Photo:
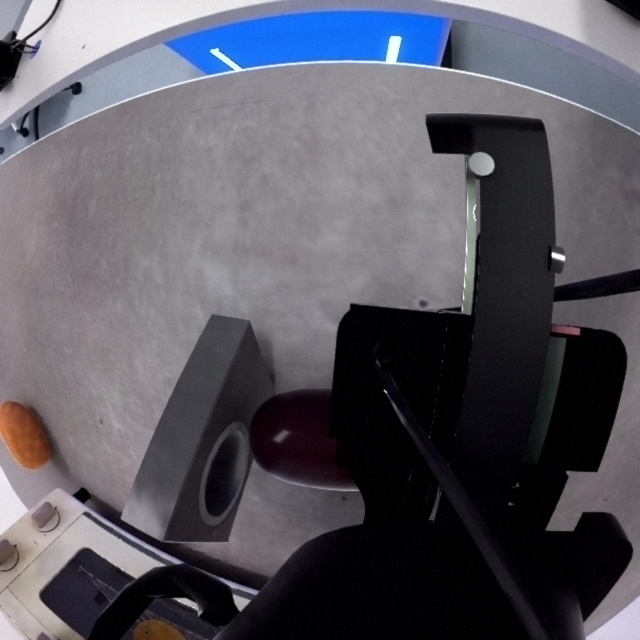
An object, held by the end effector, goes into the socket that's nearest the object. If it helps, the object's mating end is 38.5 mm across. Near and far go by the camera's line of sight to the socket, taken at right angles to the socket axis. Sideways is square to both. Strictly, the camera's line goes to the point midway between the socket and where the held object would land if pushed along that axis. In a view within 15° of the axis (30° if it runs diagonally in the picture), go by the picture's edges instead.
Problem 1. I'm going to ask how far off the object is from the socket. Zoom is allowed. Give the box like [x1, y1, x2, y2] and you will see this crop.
[100, 290, 400, 590]
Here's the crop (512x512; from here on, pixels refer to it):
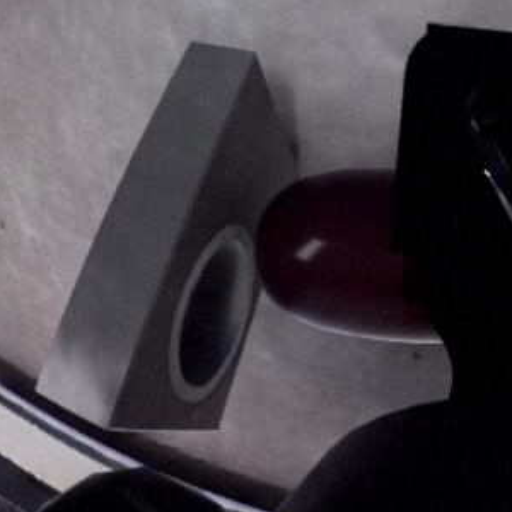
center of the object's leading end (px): [258, 238]
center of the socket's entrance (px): [217, 315]
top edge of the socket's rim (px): [237, 241]
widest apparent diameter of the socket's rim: 152 px
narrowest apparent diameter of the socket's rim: 57 px
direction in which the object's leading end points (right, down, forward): [-0.99, -0.08, 0.14]
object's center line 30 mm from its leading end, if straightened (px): [372, 265]
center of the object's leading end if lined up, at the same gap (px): [232, 320]
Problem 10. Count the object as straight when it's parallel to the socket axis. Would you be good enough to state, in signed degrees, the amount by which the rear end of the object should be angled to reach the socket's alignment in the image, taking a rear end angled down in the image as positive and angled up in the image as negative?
+5°
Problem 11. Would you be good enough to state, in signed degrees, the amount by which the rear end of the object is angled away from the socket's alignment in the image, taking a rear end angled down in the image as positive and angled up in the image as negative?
-5°
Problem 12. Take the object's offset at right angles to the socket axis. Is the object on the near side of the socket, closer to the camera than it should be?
No
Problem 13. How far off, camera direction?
2.8 mm too far from the camera.
